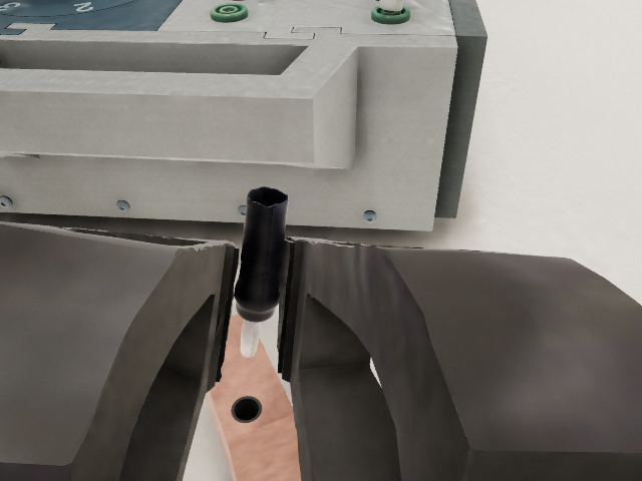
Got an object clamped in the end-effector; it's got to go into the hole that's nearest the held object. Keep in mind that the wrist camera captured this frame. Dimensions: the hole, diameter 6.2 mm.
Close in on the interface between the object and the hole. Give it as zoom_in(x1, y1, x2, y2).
zoom_in(160, 260, 360, 460)
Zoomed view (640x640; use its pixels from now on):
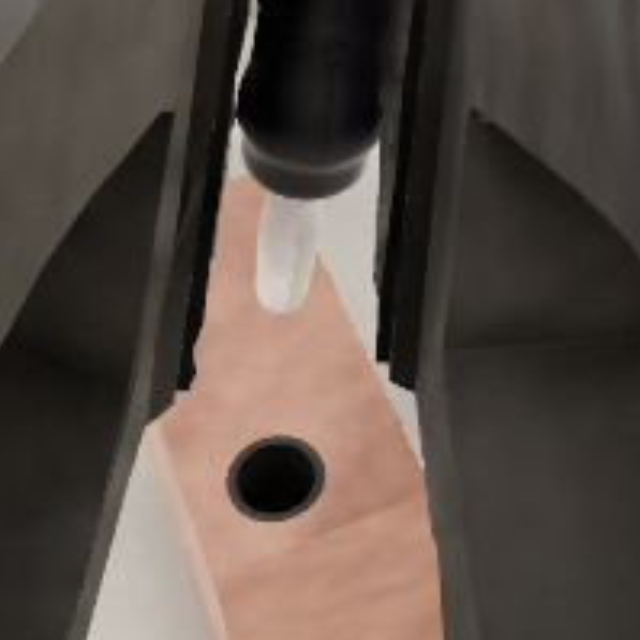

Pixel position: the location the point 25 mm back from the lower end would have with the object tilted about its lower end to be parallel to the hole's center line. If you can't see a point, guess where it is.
[238, 39]

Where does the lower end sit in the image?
[280, 299]

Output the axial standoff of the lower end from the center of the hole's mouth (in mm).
21 mm

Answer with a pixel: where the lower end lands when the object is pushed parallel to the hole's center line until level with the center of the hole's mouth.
[308, 473]

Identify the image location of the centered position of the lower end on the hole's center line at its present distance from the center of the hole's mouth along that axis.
[244, 303]

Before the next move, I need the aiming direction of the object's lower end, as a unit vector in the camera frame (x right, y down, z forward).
[-0.15, 0.76, 0.64]

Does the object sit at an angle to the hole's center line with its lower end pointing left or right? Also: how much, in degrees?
left, 9°

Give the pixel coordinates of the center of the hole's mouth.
[275, 478]

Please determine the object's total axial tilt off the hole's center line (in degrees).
10°
